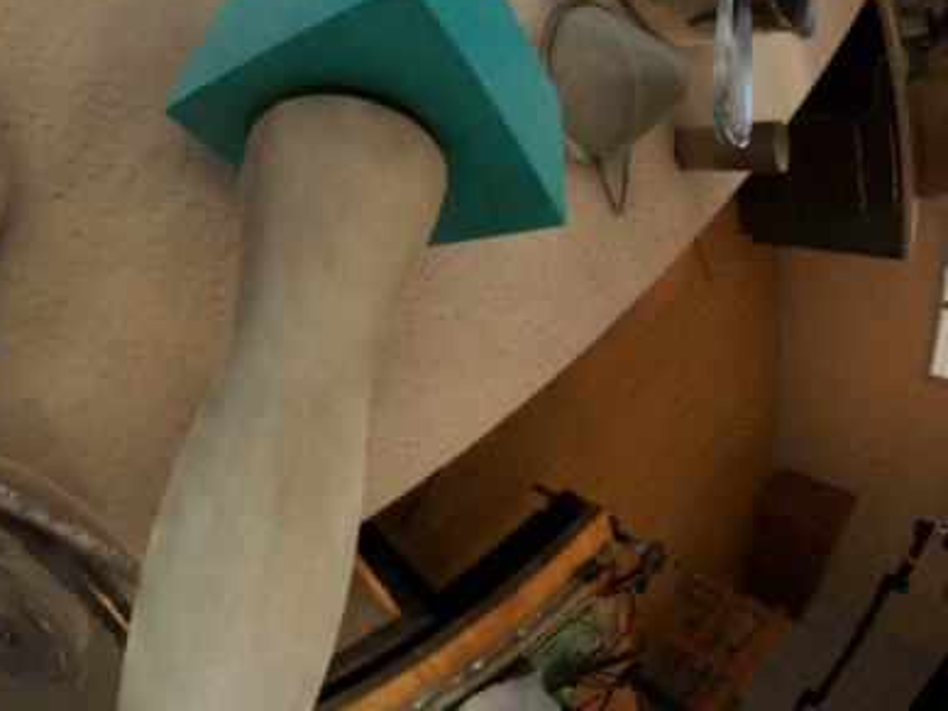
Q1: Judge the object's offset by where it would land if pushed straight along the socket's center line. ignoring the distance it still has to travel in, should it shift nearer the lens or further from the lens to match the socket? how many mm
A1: further from the lens, 4.8 mm
